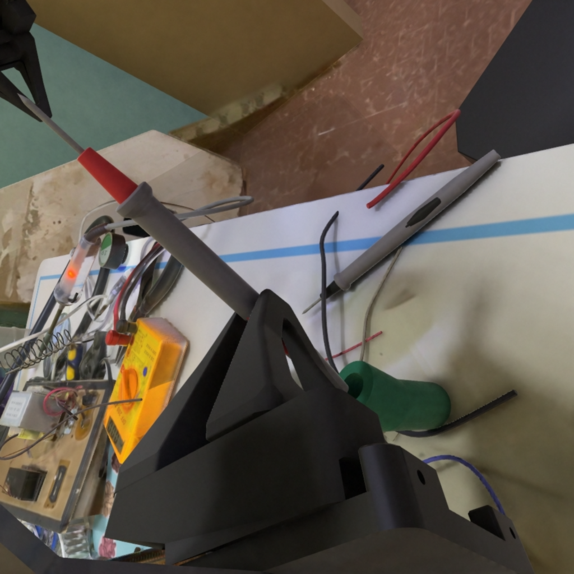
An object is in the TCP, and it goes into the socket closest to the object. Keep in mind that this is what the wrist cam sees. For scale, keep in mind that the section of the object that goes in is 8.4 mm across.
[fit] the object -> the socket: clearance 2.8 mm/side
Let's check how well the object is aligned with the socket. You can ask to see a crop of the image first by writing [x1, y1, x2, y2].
[310, 350, 410, 450]
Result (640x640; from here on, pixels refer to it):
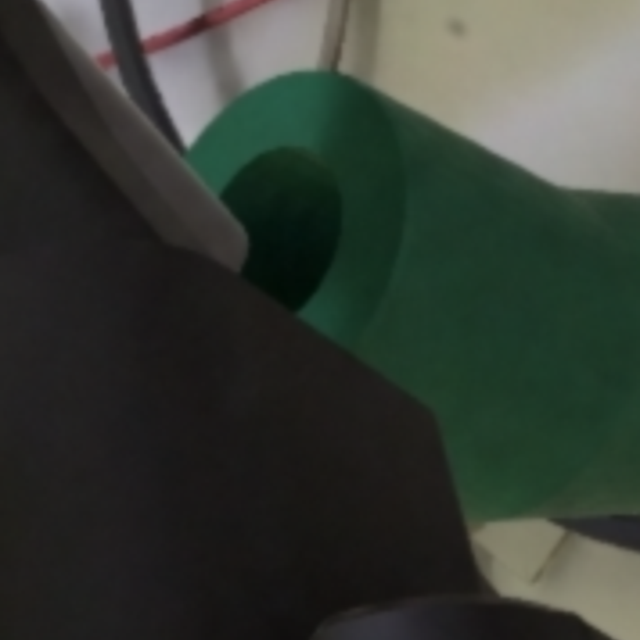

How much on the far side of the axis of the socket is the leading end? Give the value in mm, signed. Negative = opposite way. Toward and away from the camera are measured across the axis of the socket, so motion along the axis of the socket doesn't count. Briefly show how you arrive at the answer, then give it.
Leading end at [215, 260], socket at [269, 237]
Gap along the axis ≈ 7.4 mm
Pushed straight in, it lands at [288, 295]
Its miss has a component of 41.3 px to the near side
Scale that way ≈ 9.51 px/mm
Offset = 41.3 / 9.51 = 4.3 mm
=> -4.3

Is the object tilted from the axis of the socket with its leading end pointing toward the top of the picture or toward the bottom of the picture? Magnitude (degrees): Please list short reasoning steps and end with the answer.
Leading end at [215, 260]
10 mm back along its center line: [131, 184]
If it were straight, that would be at [112, 211]
The difference has a component of 33.0 px toward the top of the picture
At about 14.79 px/mm, that's 33.0 / 14.79 = 2.2 mm
Its tail end leans asin(2.2 / 10) = 13° that way, so its leading end points toward the bottom of the picture
=> down, 13°

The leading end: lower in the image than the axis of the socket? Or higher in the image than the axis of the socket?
lower
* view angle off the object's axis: 49°
